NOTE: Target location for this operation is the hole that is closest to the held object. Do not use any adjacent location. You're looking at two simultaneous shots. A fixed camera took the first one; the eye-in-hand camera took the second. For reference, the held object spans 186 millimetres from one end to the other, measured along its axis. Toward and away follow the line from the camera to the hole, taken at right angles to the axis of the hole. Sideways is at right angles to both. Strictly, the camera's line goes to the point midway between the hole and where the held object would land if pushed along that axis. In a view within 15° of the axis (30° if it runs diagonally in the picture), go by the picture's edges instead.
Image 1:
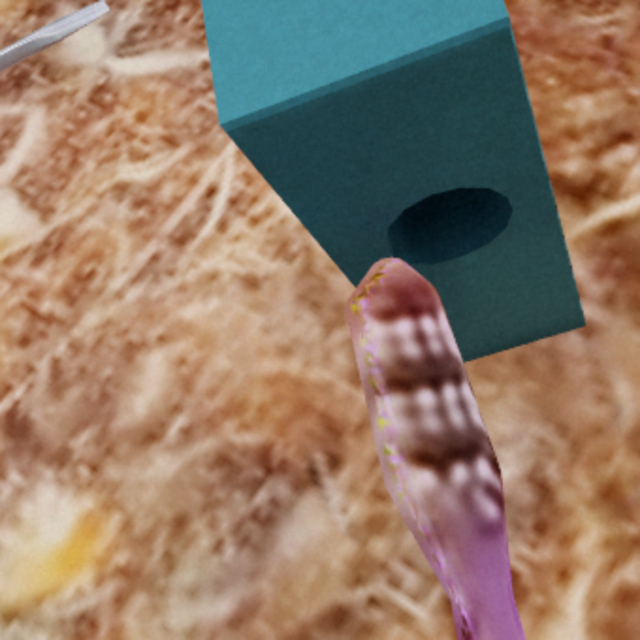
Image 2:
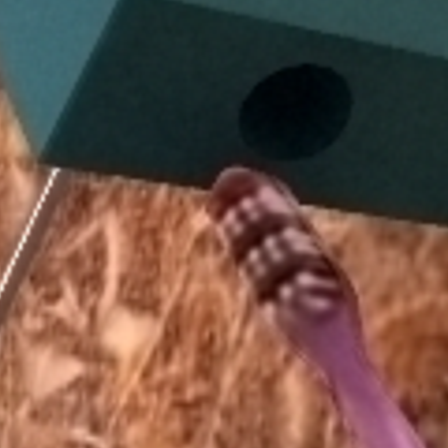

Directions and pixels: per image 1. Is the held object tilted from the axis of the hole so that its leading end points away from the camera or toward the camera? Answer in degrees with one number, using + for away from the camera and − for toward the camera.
0
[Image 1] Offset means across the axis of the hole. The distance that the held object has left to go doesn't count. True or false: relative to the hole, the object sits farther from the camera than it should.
False
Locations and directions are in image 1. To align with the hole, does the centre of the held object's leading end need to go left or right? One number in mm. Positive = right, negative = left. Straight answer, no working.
9
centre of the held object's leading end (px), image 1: [385, 272]
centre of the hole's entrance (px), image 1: [446, 228]
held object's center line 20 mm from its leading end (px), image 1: [423, 424]
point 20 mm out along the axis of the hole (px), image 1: [484, 363]
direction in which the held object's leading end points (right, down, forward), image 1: [-0.20, -0.86, 0.46]
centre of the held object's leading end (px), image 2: [238, 182]
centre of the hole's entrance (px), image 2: [295, 114]
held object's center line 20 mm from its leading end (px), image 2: [289, 276]
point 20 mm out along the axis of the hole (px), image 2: [347, 203]
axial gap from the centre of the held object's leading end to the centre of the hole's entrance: 8 mm
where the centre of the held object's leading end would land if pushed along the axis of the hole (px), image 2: [219, 146]
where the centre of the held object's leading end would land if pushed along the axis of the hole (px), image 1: [371, 216]
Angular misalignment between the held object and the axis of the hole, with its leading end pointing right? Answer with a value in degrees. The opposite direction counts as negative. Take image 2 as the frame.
-1
